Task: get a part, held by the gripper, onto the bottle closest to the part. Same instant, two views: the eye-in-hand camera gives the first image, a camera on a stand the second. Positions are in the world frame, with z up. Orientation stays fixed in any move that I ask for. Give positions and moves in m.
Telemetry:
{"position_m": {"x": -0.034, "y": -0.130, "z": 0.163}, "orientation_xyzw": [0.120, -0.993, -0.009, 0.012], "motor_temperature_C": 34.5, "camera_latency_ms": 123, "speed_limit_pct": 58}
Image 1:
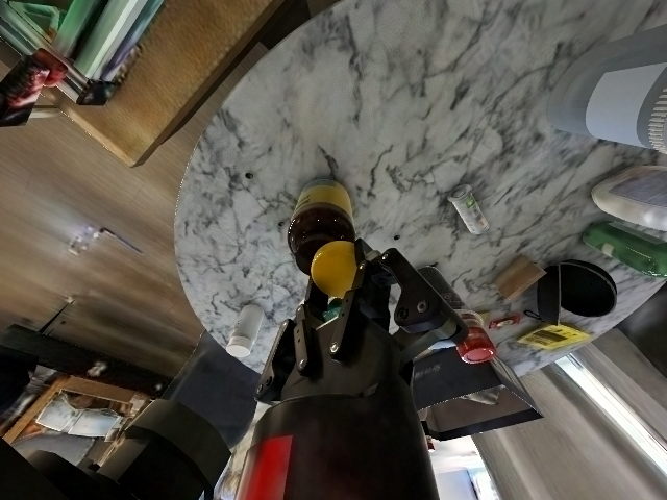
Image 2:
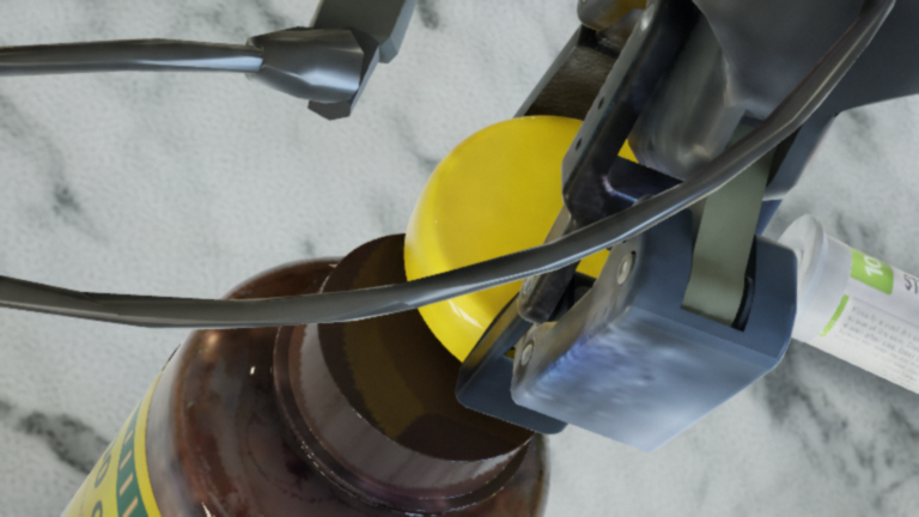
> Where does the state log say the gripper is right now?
{"x": -0.034, "y": -0.130, "z": 0.163}
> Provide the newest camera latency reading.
123 ms
